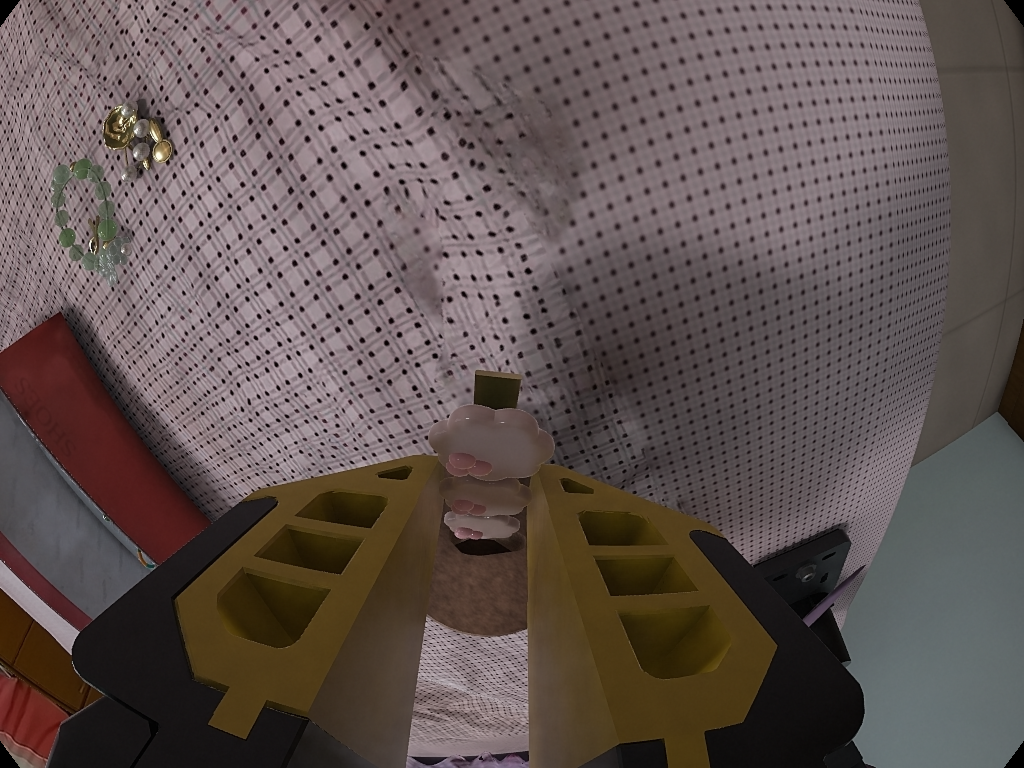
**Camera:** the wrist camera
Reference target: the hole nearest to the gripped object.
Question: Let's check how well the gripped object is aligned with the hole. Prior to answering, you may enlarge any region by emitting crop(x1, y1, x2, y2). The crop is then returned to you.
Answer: crop(410, 410, 600, 600)
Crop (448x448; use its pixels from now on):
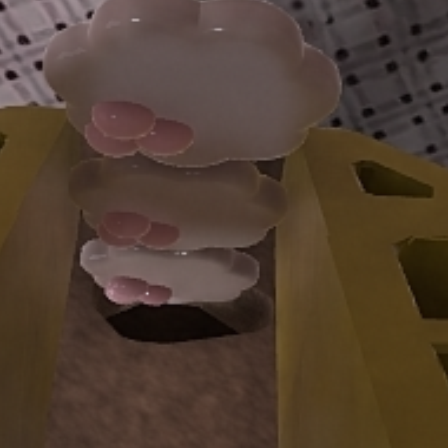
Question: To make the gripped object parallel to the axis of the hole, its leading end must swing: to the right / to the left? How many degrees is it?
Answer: Left, 1°
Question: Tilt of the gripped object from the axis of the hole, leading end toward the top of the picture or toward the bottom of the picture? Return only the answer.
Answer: Down
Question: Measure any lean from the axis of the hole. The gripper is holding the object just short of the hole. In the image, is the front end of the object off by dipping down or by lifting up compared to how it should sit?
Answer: down
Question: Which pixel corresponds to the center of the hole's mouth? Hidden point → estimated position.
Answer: (183, 302)
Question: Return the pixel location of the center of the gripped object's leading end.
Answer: (166, 294)
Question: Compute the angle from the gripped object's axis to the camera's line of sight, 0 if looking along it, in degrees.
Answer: 15°
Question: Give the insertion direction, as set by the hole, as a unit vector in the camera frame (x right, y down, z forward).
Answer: [-0.12, 0.50, 0.86]
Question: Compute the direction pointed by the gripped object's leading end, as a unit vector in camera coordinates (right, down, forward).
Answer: [-0.10, 0.57, 0.82]
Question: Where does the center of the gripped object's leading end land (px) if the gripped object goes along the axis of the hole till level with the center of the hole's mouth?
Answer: (165, 298)
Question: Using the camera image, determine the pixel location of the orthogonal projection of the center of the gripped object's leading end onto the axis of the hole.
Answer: (185, 298)
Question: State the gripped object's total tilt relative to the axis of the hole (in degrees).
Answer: 5°
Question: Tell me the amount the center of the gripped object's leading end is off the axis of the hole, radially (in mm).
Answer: 2.2 mm
